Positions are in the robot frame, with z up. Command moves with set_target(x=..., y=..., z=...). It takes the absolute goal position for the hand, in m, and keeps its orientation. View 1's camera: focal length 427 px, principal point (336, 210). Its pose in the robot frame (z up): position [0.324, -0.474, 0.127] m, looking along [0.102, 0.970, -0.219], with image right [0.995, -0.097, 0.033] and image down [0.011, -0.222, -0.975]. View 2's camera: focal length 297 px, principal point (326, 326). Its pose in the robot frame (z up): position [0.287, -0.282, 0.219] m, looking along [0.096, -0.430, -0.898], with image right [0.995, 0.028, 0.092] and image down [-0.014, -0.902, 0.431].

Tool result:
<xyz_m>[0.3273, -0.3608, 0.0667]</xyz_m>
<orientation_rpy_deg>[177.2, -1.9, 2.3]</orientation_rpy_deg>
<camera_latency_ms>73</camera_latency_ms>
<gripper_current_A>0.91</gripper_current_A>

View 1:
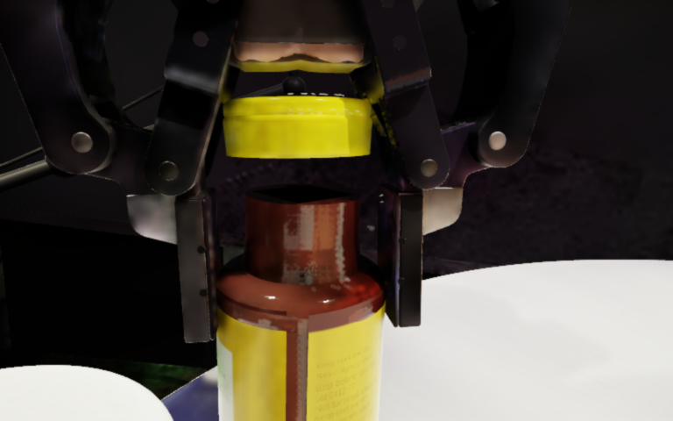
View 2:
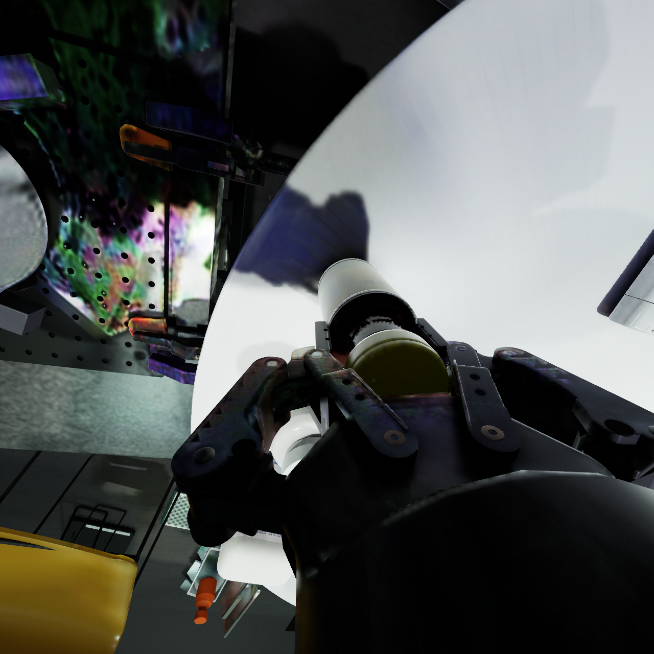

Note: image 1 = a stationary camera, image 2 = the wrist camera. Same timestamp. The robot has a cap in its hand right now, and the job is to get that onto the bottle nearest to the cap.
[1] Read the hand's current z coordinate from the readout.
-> 0.0667 m
